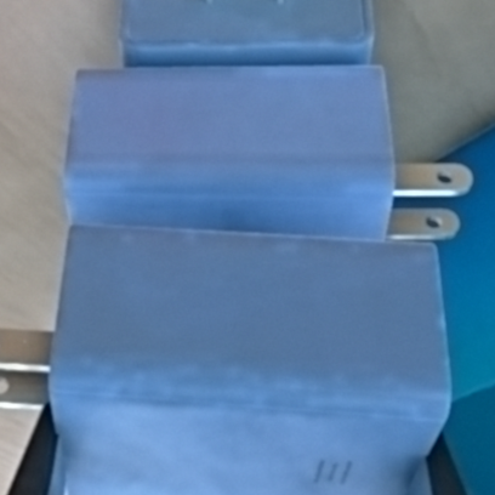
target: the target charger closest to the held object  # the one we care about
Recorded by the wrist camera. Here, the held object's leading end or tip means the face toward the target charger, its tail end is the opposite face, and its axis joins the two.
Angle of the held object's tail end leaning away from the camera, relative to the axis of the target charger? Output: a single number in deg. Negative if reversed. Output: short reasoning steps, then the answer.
If it were straight, the held object would be seen about 56° from end-on
It's seen about 56° from end-on
Its tail end leans 56 - 56 = 0°
Final answer: 0

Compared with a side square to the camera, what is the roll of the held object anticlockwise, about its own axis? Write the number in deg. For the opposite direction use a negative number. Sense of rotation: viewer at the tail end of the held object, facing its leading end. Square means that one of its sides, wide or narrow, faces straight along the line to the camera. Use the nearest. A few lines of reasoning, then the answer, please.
Across its leading end, its midline runs from (78, 296) to (404, 314)
Square to the camera, that would run from (79, 302) to (406, 309)
So it's rolled about 4° clockwise
Final answer: -4

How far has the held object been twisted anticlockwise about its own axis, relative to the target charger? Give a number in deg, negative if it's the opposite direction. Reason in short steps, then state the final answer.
Across its leading end, its midline runs from (78, 296) to (404, 314)
Matched to the target charger, that would run from (79, 302) to (406, 309)
So it's rolled about 4° clockwise
Final answer: -4

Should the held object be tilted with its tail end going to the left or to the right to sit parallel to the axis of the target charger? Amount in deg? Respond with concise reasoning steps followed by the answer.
Leading end at (241, 305)
20 mm back along its center line: (238, 414)
If it were straight, that would be at (241, 413)
The difference has a component of 2.6 px to the left
At about 6.52 px/mm, that's 2.6 / 6.52 = 0.4 mm
Its tail end leans asin(0.4 / 20) = 1° that way, so its leading end points to the right
Final answer: 1° right

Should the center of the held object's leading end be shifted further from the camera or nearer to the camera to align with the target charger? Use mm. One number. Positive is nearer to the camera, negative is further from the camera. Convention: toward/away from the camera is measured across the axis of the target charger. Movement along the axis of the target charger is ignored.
-7.4

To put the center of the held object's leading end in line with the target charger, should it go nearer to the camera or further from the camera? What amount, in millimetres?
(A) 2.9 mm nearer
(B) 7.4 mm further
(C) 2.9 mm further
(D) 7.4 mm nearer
B
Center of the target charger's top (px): (227, 265)
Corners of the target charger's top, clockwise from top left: (61, 187), (397, 186), (367, 330), (89, 328)
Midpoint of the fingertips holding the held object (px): (245, 436)
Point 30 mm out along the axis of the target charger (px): (226, 414)
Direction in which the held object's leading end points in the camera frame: [0.06, -0.83, 0.55]
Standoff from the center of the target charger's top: 13.7 mm
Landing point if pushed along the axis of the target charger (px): (240, 239)
